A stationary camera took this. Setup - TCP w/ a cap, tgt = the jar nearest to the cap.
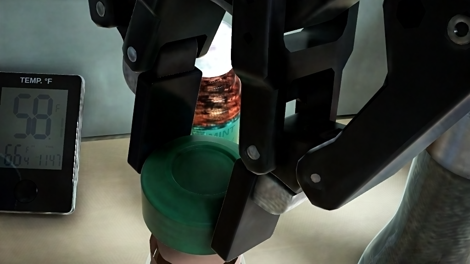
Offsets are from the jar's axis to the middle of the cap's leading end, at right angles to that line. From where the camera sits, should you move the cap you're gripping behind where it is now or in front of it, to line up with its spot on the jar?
Behind

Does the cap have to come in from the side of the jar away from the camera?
No

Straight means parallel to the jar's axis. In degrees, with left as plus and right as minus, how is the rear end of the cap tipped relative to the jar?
-4°

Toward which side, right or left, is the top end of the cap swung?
right

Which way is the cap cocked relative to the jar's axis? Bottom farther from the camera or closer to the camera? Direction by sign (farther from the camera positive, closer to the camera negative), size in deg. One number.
0

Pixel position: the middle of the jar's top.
(196, 239)

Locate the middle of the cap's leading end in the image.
(200, 207)

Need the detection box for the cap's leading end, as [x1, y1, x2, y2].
[141, 166, 258, 255]

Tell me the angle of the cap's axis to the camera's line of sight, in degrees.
41°

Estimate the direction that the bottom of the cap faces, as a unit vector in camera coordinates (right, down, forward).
[-0.12, 0.75, 0.65]

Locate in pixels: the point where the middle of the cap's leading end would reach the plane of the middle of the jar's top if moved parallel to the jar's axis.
(199, 249)
